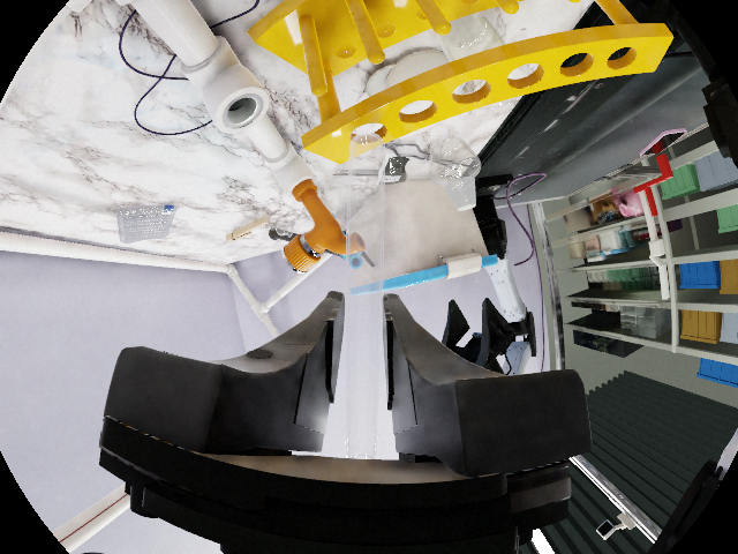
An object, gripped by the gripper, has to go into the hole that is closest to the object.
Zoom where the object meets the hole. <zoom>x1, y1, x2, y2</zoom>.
<zoom>280, 60, 480, 260</zoom>
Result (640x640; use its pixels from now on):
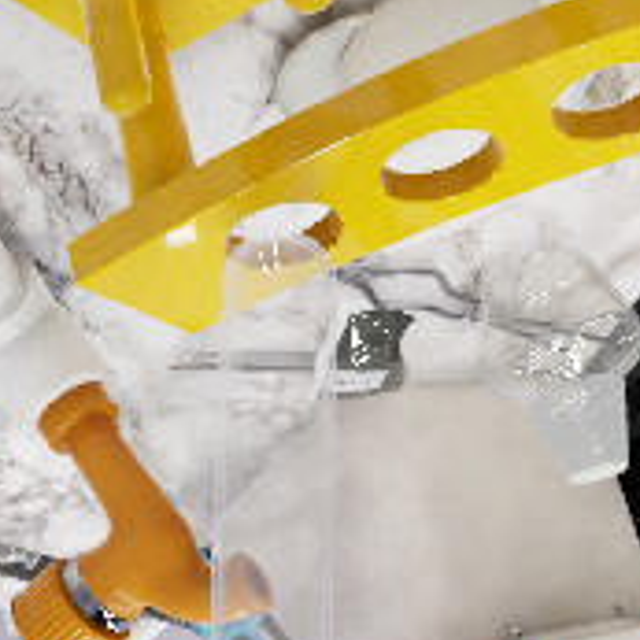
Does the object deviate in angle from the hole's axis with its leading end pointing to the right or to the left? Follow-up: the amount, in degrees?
Right, 14°
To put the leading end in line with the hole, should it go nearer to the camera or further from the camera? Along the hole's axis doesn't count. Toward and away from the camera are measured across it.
Further
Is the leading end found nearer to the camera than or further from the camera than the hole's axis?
Nearer
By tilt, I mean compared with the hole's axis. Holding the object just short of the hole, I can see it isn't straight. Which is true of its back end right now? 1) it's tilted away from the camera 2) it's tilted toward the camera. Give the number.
1
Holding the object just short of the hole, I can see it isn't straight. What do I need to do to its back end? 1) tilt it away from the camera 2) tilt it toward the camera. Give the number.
2
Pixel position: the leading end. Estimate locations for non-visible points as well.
(280, 234)
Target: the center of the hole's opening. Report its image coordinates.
(284, 237)
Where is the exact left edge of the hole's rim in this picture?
(225, 252)
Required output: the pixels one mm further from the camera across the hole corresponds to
2.7
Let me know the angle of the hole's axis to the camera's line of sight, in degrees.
59°
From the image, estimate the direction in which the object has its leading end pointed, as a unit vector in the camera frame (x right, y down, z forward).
[0.02, -1.00, -0.07]
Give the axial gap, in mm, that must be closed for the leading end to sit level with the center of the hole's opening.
4.7 mm
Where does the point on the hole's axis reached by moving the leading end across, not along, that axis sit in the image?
(290, 258)
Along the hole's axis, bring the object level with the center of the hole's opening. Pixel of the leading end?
(274, 213)
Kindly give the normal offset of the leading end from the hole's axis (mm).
9.2 mm
